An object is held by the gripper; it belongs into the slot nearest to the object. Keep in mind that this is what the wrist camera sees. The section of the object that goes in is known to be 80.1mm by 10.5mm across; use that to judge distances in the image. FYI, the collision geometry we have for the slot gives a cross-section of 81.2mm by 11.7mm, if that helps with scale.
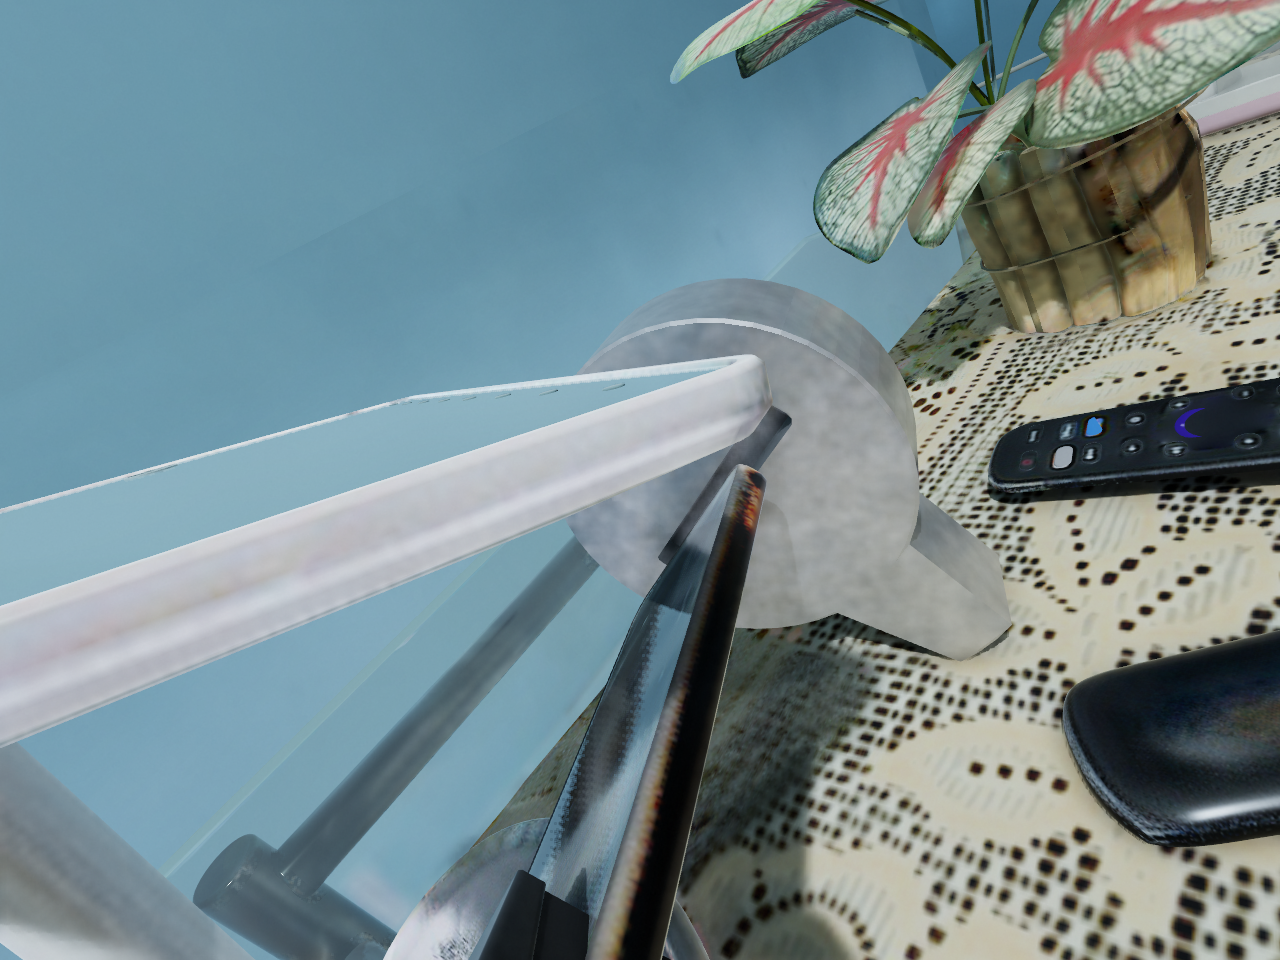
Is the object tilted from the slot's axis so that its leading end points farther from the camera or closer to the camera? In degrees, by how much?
4 deg farther

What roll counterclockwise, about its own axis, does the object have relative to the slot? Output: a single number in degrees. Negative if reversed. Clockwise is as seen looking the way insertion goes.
0

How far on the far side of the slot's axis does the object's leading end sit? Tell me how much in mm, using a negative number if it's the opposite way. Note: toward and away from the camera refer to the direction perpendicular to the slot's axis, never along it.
11

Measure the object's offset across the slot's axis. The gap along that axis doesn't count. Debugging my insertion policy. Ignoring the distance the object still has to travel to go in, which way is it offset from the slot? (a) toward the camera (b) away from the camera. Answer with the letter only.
b

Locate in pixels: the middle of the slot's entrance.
(718, 496)

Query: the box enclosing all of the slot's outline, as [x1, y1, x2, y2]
[661, 403, 787, 571]

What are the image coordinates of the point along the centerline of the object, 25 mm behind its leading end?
(681, 591)

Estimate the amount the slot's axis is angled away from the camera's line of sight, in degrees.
38

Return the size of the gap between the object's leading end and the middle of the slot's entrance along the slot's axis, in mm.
14

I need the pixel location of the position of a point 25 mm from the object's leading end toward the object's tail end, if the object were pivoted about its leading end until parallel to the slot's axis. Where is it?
(679, 595)

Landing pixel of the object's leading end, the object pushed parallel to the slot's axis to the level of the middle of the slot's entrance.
(706, 519)

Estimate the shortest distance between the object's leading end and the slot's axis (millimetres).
11
